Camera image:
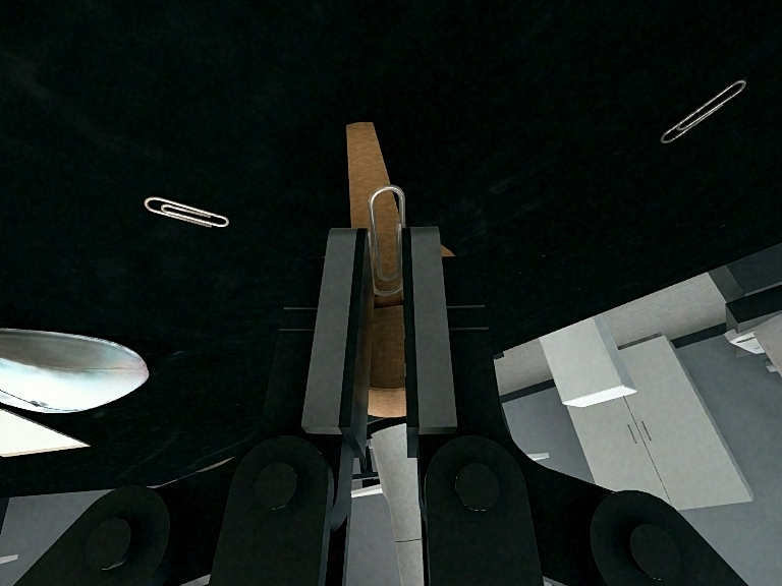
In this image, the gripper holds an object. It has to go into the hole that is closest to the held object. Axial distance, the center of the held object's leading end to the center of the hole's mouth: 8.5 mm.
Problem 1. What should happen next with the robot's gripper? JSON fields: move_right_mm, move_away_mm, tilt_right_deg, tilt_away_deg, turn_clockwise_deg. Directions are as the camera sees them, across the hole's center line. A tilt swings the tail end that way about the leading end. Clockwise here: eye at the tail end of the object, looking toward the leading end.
{"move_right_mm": -0.1, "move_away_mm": 2.8, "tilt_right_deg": 2, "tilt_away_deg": -12, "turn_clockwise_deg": 7}

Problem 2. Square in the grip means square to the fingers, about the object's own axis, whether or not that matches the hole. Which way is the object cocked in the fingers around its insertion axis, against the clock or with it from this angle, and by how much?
Against the clock, 16°

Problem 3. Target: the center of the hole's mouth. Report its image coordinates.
[389, 301]

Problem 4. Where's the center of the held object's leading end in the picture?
[389, 294]

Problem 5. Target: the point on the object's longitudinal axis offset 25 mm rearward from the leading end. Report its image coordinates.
[384, 205]

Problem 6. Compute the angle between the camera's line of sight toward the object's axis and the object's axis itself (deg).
40 degrees

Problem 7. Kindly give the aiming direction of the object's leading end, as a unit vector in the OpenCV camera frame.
[0.03, 0.64, 0.76]

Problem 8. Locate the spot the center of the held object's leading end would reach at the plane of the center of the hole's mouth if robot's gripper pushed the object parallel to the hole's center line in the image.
[389, 311]
